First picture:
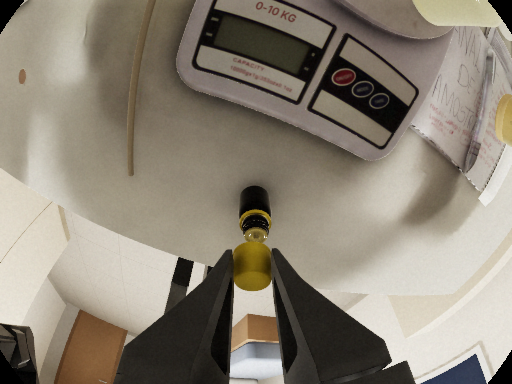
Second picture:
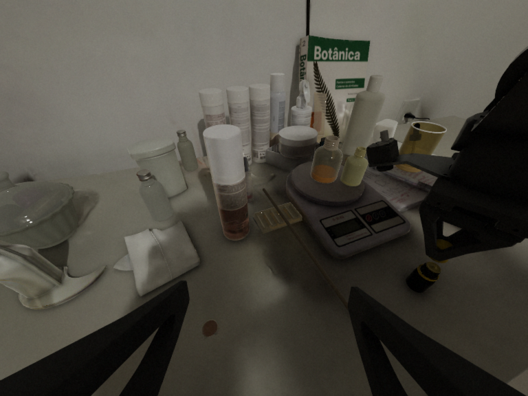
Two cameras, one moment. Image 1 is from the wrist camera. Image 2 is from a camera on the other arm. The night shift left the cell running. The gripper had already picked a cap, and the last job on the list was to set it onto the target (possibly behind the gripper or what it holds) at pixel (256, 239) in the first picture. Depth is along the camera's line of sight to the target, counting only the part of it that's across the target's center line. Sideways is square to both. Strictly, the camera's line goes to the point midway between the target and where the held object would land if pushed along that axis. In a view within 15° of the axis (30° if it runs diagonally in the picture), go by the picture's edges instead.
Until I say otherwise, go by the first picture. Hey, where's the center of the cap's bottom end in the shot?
(252, 255)
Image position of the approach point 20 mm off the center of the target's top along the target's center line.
(257, 263)
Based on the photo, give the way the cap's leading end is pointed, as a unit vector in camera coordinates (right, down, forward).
[-0.03, -0.49, 0.87]
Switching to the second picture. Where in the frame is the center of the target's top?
(435, 265)
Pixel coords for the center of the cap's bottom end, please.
(436, 255)
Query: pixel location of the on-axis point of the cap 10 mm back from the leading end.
(440, 250)
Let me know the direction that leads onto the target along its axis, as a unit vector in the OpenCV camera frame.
[0.01, 0.76, 0.65]
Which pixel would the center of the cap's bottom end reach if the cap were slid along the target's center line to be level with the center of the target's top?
(428, 263)
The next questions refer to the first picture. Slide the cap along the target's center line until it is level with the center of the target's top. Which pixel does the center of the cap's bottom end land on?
(251, 232)
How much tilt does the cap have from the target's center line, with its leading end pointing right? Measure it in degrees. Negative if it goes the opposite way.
0
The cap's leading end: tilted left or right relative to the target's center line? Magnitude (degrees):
0°
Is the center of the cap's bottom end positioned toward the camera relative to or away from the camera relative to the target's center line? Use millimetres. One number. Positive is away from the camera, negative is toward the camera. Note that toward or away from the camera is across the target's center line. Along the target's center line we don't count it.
-6.7
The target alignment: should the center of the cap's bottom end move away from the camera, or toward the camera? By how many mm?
away, 6.7 mm
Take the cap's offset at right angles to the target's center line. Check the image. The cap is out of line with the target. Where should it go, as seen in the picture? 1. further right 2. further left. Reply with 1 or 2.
1
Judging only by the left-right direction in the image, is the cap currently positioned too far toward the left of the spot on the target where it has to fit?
Yes
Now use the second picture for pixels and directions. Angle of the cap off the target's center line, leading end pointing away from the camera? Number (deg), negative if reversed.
+1
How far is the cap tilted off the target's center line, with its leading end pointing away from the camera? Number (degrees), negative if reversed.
+1
